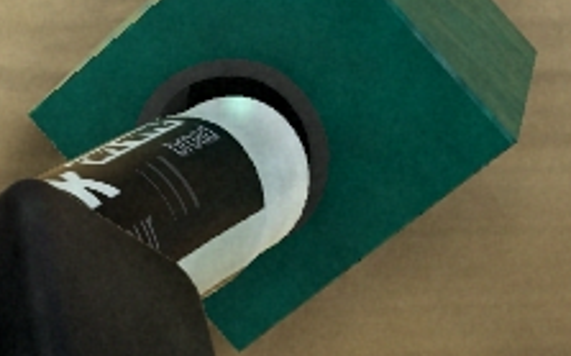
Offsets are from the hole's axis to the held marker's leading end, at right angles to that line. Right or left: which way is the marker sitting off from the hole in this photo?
right
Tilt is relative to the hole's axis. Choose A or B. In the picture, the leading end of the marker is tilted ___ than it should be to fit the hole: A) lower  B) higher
A
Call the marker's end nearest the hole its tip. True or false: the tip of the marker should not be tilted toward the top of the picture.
False
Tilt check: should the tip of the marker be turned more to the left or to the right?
left
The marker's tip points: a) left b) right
b
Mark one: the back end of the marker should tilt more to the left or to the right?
right
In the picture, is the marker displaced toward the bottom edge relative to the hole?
No
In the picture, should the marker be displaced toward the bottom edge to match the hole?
Yes
